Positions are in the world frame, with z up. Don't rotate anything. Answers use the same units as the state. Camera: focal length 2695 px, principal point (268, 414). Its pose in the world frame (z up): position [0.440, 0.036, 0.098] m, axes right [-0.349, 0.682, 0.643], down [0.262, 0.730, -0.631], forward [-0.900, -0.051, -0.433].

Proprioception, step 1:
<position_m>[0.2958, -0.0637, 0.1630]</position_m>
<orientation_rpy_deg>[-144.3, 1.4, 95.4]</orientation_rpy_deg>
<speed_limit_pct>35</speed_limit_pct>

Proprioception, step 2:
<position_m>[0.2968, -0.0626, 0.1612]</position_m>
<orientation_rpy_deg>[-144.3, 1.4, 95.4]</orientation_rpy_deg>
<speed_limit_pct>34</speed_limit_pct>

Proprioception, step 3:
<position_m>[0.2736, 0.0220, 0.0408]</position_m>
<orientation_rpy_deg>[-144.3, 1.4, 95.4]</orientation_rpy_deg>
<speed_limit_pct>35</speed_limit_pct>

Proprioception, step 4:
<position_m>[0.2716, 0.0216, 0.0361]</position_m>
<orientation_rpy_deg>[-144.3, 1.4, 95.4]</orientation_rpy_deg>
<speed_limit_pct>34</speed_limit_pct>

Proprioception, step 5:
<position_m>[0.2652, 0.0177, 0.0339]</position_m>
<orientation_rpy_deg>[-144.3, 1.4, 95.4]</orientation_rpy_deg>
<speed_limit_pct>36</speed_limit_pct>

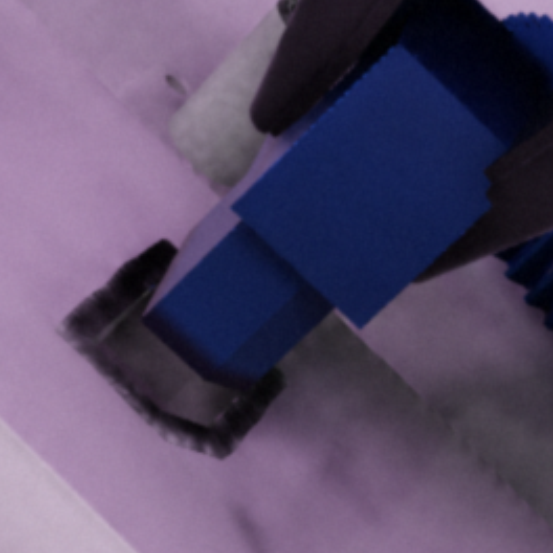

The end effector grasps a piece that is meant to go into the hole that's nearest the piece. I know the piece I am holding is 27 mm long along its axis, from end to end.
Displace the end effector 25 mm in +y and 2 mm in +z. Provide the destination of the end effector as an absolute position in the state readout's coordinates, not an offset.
[0.2652, 0.0427, 0.0359]

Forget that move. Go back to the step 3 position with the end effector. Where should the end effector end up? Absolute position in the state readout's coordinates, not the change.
[0.2736, 0.0220, 0.0408]

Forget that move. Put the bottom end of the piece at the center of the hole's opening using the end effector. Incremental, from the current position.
[0.0004, 0.0003, -0.0030]
